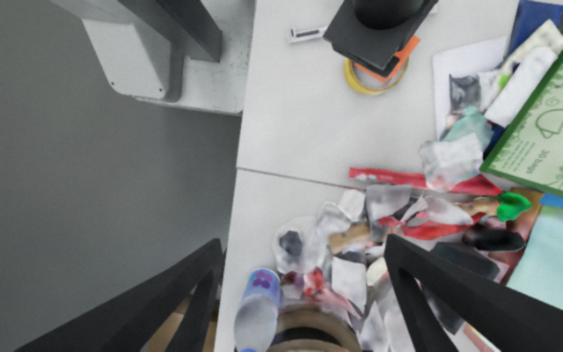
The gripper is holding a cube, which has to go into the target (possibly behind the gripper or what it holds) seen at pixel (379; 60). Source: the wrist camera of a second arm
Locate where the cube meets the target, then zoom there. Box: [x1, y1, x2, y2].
[330, 0, 430, 100]
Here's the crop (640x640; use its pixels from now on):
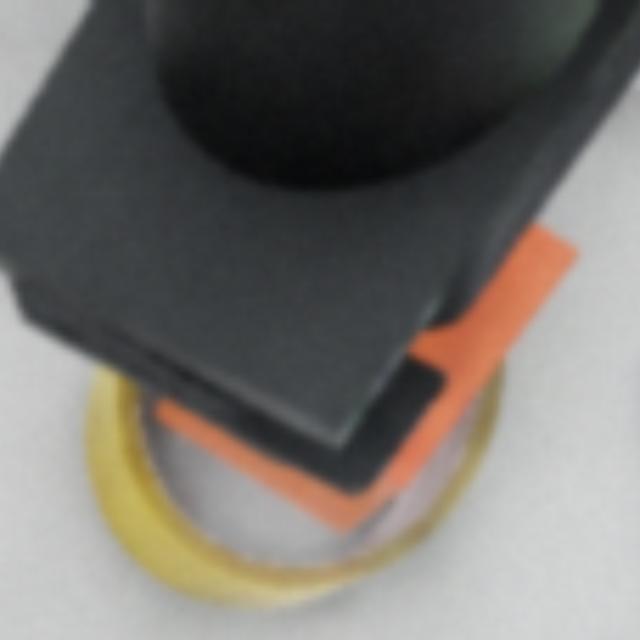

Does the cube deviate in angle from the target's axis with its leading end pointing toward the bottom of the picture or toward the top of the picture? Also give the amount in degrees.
Up, 1°

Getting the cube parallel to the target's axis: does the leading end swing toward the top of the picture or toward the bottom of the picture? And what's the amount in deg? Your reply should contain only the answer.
Down, 1°

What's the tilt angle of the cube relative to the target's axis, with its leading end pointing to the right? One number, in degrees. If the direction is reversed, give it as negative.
+8

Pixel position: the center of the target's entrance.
(313, 383)

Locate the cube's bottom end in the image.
(318, 378)

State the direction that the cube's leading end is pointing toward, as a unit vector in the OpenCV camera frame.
[0.18, -0.18, 0.97]

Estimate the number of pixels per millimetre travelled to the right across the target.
4.6

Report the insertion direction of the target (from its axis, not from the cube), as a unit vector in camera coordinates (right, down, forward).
[0.04, -0.17, 0.98]

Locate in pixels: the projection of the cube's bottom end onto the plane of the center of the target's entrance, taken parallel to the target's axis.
(307, 387)
